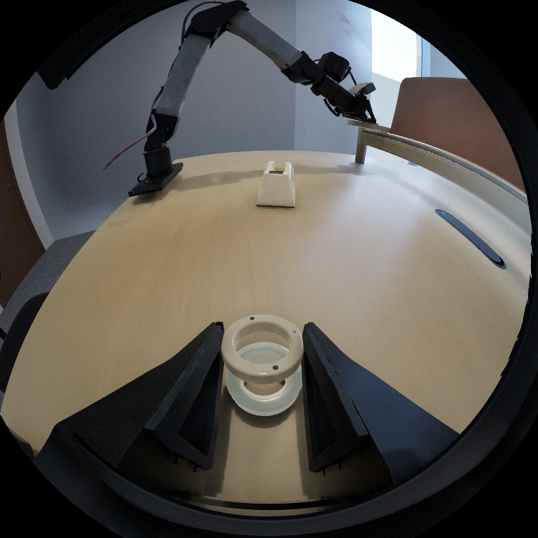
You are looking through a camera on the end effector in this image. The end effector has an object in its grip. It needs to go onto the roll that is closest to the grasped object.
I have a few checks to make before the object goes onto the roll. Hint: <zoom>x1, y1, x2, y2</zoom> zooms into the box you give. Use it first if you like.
<zoom>190, 290, 350, 450</zoom>
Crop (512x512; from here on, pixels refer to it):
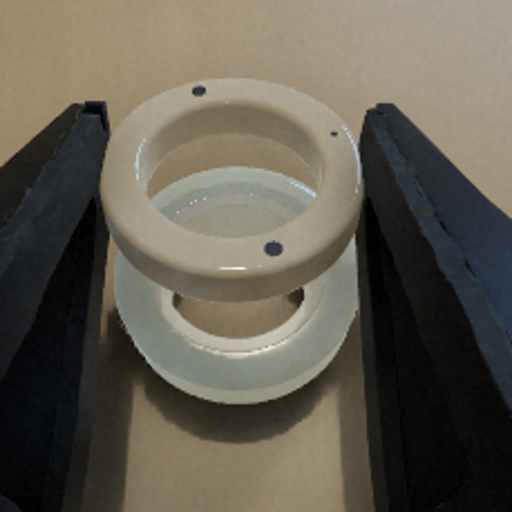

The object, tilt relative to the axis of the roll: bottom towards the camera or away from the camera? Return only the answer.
Towards

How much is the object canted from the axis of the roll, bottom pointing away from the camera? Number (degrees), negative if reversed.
-12

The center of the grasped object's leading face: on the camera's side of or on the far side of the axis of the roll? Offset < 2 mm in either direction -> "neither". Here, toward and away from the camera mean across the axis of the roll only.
Far side

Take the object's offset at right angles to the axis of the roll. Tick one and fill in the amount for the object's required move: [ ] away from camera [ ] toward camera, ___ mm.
Toward camera, 3.9 mm

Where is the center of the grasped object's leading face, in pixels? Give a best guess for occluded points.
[232, 197]

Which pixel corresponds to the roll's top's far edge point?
[230, 164]

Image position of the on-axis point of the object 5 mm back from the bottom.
[232, 176]

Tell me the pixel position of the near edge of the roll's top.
[244, 388]

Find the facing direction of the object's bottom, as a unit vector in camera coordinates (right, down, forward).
[-0.01, 0.88, 0.48]

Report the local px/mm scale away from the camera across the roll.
5.2

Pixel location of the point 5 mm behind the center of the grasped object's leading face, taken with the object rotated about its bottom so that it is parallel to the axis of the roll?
[231, 182]

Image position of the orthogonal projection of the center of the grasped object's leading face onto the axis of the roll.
[234, 220]

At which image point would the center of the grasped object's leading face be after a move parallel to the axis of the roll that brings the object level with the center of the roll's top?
[235, 249]
